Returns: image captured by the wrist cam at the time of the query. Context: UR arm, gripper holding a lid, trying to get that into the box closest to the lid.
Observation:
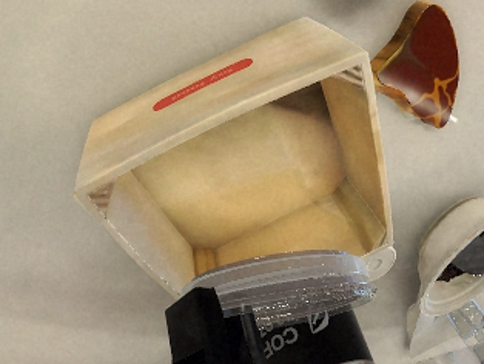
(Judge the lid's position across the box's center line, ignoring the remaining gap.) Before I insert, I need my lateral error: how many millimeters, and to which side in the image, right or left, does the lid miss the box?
7.0 mm, left
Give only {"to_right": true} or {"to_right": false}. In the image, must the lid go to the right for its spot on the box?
{"to_right": true}
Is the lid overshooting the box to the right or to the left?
left
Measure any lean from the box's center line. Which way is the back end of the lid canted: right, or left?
It's canted left.
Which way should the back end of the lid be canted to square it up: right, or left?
It should be canted right.
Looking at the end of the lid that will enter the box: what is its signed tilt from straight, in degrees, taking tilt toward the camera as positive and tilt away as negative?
23°
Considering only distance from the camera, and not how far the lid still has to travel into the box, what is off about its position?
It is too close to the camera
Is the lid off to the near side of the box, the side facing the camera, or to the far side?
near
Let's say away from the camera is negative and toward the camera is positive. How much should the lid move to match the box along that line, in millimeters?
-6.6 mm
